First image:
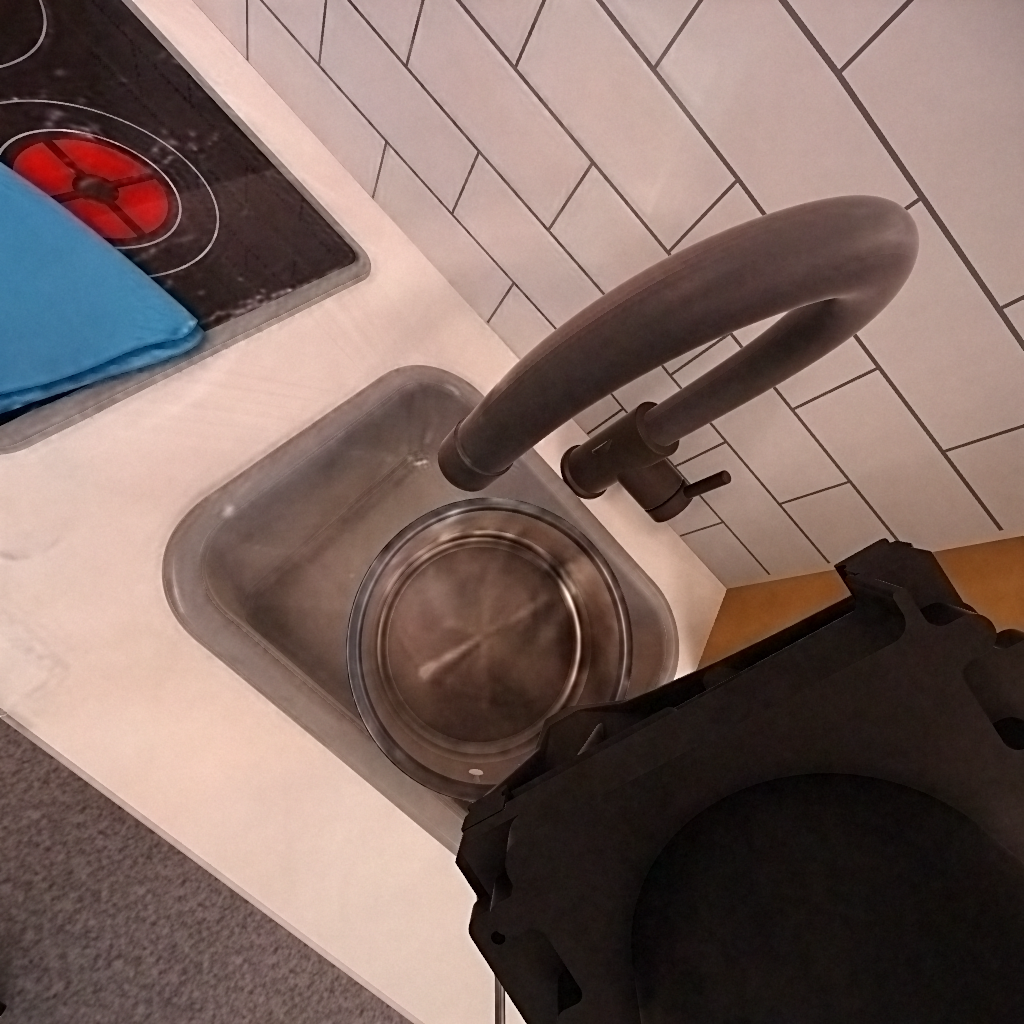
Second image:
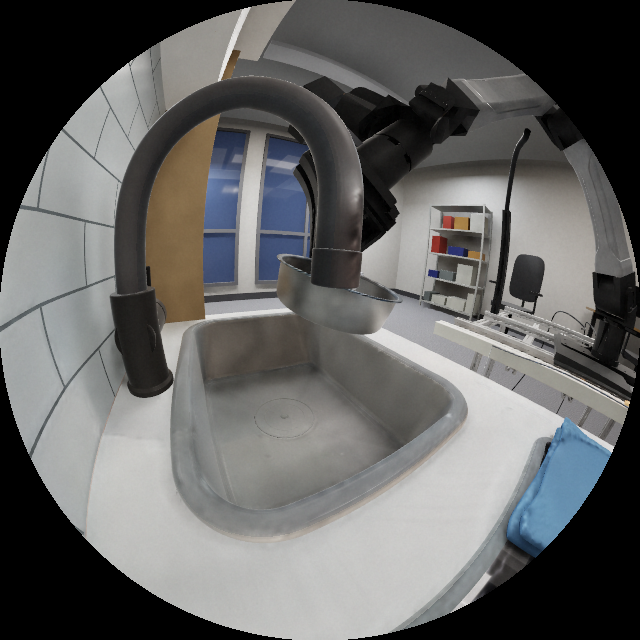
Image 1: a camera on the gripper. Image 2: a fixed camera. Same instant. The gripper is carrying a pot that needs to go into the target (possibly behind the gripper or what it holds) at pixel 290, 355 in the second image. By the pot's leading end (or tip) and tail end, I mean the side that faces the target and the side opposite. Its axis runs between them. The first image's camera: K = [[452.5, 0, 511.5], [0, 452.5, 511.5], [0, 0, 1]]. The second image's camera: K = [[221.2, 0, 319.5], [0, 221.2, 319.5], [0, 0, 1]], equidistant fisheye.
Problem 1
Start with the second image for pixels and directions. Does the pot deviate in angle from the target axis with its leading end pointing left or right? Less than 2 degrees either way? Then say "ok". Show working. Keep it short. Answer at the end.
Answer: Leading end at [328, 309]
10 mm back along its center line: [333, 297]
If it were straight, that would be at [329, 296]
The difference has a component of 3.1 px right
At about 1.28 px/mm, that's 3.1 / 1.28 = 2.4 mm
Its tail end leans asin(2.4 / 10) = 14° that way, so its leading end points left
=> Left

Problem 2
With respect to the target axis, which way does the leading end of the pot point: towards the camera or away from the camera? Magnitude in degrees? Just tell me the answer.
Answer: 4 degrees away

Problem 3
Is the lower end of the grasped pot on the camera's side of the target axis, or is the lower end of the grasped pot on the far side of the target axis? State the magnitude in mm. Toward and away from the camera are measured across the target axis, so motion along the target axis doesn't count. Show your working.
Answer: The second image: leading end at [328, 309], target at [290, 355]
The first image: leading end at [484, 638], target at [491, 601]
Let g be the gap along the axis, d the offset away from the second image's camera, and s the offset to the right in the second image
s ≈ 28.2 mm
In the second image it looks 37.1 mm out along the axis: 0.89 g + 0.46 d - 0.04 s = 37.1
In the first image it looks 13.3 mm across the axis (down is positive): 1.0 d + 0.08 s = 13.3
Solving: g = 37.2 mm, d = 11.0 mm
=> 11.0 mm to the far side
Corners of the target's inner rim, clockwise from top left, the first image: [158, 561], [435, 360], [684, 624], [563, 908]
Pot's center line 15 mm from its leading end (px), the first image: [492, 636]
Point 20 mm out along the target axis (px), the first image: [510, 595]
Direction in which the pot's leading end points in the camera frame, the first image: [-0.25, 0.29, 0.92]
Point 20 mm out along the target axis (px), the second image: [291, 332]
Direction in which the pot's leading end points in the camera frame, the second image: [-0.31, 0.88, 0.35]
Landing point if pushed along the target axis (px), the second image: [325, 351]
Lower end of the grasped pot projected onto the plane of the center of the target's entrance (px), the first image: [450, 643]
